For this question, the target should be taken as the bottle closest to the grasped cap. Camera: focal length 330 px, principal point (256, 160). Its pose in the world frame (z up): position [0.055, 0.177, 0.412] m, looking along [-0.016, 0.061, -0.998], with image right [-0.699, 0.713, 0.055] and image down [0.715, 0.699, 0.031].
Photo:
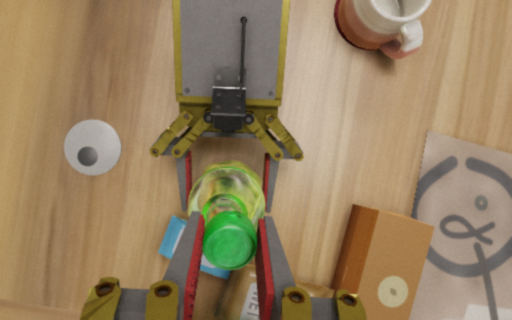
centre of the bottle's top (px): (223, 220)
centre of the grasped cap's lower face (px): (230, 231)
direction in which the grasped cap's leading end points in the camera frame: [-0.06, -0.34, 0.94]
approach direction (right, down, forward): [-0.05, -0.03, 1.00]
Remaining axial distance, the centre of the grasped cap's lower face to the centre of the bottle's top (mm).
Hard to tell from nearly end-on: probably 21 to 44 mm. A side view would help.
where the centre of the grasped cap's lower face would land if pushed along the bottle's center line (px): (231, 221)
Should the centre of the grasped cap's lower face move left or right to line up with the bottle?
left
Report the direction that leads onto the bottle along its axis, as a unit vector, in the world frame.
[0.00, 0.00, -1.00]
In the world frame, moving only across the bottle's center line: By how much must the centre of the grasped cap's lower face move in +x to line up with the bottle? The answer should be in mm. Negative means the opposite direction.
+2.8
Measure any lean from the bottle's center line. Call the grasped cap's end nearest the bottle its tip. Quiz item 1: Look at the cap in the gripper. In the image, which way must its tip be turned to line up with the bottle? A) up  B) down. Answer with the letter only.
B
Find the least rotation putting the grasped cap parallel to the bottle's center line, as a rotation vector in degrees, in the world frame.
[13, -12, 0]
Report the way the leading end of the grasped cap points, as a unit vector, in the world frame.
[-0.21, -0.22, -0.95]
